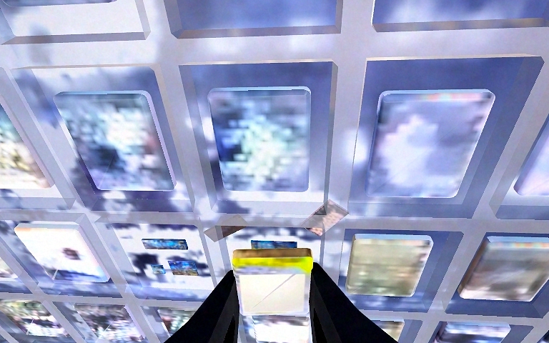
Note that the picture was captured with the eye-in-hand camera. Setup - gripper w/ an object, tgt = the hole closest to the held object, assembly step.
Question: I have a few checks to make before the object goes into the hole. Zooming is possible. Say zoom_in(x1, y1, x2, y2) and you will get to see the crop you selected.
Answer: zoom_in(180, 113, 410, 343)
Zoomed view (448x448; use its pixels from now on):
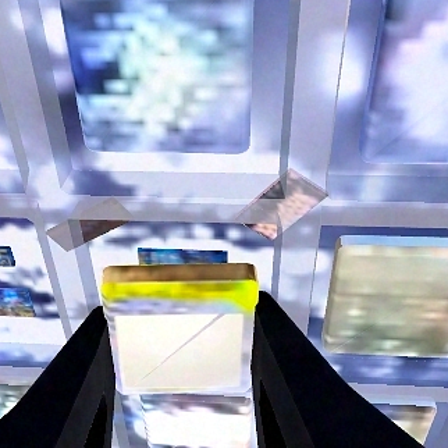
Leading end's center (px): (181, 320)
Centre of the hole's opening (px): (180, 307)
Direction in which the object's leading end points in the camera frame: [0.00, -0.56, 0.83]
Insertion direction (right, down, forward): [0.08, -0.58, 0.81]
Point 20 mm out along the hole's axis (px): (170, 412)
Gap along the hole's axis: 3.2 mm
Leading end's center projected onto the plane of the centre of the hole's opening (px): (182, 305)
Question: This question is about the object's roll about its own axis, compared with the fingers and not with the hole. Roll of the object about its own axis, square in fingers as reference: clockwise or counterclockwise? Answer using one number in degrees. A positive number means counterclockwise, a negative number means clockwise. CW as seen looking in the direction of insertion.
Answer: 0
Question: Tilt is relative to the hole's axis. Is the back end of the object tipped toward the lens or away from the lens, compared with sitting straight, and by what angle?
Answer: Toward the lens, 2°
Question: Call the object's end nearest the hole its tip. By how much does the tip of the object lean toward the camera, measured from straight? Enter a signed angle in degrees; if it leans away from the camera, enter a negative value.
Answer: -2°
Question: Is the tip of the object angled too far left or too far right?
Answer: Too far left
